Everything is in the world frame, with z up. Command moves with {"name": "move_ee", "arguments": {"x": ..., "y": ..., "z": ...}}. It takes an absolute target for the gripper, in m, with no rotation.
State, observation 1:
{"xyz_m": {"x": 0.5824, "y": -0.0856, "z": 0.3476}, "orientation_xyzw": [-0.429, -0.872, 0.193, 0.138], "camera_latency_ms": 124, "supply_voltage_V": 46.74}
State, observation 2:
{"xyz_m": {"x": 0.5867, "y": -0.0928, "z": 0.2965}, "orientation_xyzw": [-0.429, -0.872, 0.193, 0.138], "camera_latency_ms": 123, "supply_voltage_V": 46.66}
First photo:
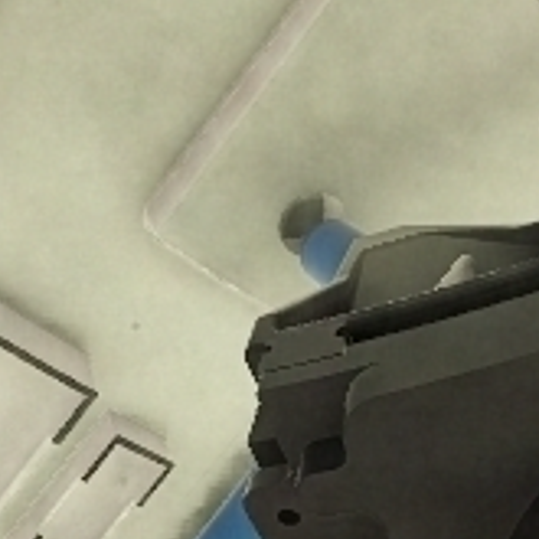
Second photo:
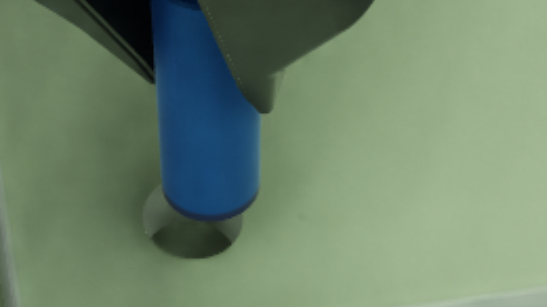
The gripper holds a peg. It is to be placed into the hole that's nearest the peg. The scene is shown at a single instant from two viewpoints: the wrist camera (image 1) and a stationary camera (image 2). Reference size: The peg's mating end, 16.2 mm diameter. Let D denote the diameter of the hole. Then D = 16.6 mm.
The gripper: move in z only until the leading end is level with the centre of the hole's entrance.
{"name": "move_ee", "arguments": {"x": 0.5867, "y": -0.0928, "z": 0.2850}}

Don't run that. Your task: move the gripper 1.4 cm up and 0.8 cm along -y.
{"name": "move_ee", "arguments": {"x": 0.5867, "y": -0.1008, "z": 0.3105}}

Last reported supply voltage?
46.66 V
